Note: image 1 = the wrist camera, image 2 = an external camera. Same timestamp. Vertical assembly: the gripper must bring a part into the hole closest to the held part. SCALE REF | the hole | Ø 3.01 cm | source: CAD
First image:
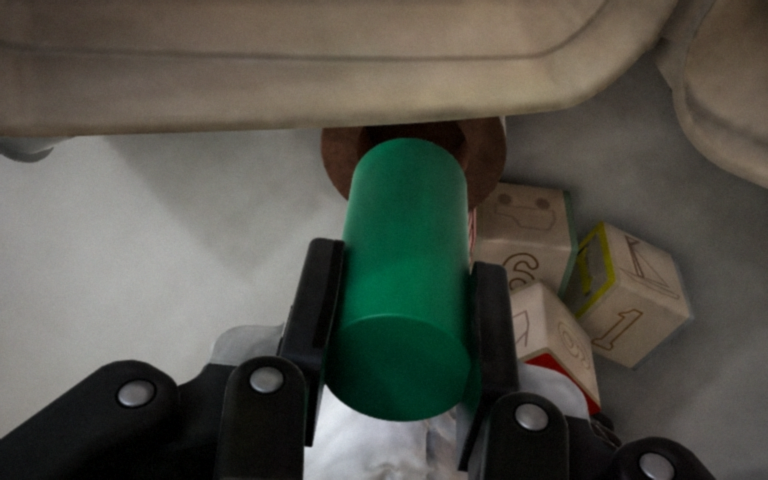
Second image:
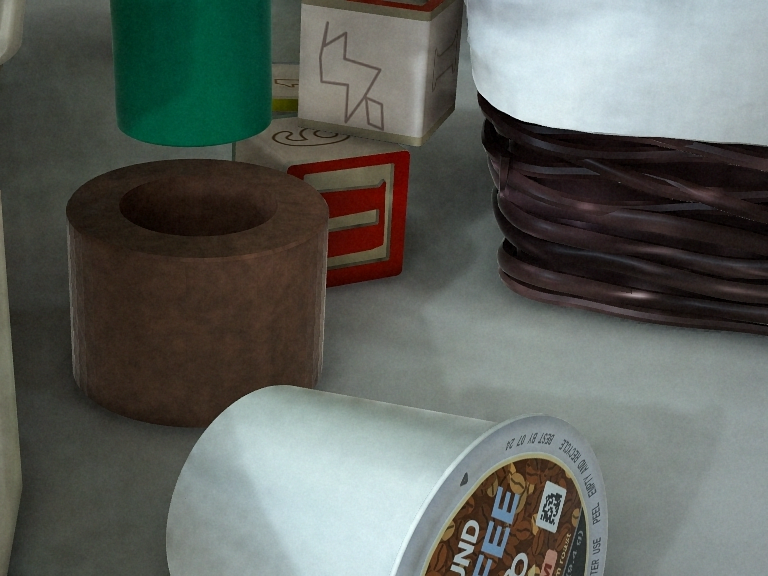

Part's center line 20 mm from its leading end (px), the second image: (190, 14)
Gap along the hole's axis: 0.017 m
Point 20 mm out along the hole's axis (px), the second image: (199, 103)
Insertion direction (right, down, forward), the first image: [0.09, -0.63, 0.77]
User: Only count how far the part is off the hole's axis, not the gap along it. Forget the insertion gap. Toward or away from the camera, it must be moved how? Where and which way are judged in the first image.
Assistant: Away from the camera
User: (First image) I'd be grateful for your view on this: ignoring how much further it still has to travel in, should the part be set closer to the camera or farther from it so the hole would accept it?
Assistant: farther
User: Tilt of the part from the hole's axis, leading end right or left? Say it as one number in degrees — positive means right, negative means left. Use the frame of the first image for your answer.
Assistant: -1
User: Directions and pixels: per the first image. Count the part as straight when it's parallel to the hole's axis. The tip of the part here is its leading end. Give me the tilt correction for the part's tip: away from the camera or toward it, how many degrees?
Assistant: Toward the camera, 2°
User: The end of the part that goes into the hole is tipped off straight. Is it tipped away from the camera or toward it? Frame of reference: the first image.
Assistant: away
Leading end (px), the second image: (194, 121)
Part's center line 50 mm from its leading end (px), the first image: (398, 330)
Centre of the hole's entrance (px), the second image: (199, 204)
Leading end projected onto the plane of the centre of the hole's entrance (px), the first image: (413, 152)
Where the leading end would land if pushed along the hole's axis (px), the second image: (194, 204)
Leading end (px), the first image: (409, 188)
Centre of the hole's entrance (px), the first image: (412, 154)
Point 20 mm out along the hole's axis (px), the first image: (407, 198)
